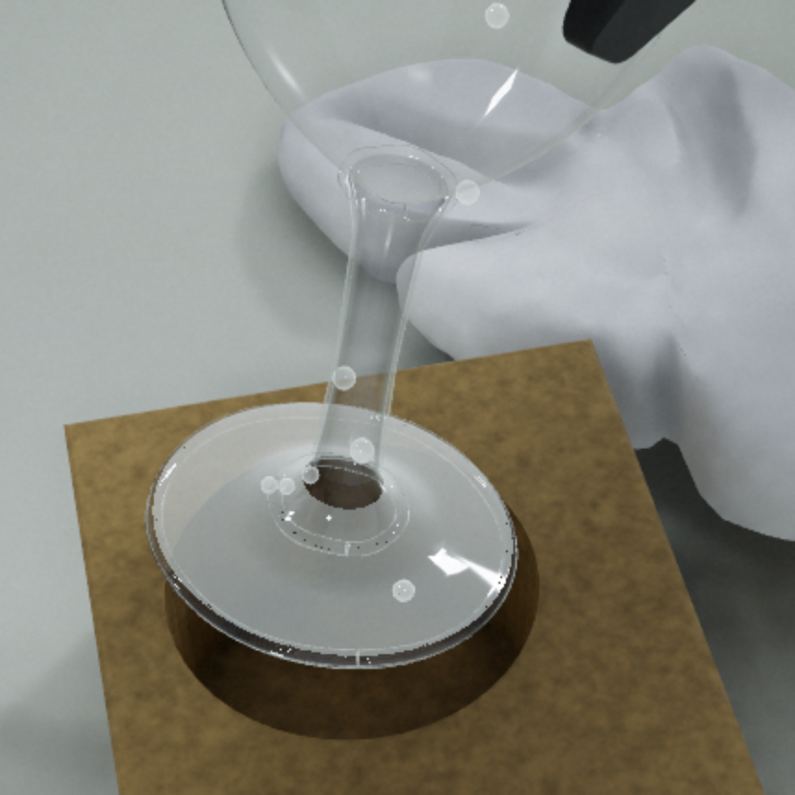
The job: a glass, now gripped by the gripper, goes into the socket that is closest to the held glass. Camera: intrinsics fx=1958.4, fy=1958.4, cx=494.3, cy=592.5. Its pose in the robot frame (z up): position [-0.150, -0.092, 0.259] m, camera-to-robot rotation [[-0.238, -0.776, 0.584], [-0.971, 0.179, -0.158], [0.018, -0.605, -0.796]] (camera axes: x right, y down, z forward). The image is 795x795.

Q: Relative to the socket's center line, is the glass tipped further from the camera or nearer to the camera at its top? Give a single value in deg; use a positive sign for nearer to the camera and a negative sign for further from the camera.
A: -6.7
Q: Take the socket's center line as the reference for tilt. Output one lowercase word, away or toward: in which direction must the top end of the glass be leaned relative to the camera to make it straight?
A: toward
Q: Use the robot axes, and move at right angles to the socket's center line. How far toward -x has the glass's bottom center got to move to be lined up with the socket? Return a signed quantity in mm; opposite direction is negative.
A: 2.7
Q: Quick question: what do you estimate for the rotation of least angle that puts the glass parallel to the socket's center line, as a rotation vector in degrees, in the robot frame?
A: [-12, -5, 0]
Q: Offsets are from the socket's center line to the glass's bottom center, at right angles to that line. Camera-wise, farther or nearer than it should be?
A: Farther
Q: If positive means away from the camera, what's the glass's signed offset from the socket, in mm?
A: +2.4 mm
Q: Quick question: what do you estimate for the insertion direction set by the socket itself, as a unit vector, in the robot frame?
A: [0.00, 0.00, -1.00]
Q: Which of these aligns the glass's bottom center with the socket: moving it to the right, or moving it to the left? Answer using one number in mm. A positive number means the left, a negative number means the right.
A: -2.5
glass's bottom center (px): (333, 535)
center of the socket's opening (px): (352, 582)
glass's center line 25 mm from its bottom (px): (357, 408)
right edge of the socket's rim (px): (538, 570)
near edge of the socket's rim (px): (364, 739)
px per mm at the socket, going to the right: 6.5
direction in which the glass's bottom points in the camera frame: [-0.20, 0.69, 0.69]
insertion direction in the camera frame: [-0.02, 0.61, 0.80]
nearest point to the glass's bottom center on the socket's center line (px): (350, 546)
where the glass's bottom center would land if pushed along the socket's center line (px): (335, 571)
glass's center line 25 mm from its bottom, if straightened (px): (324, 423)
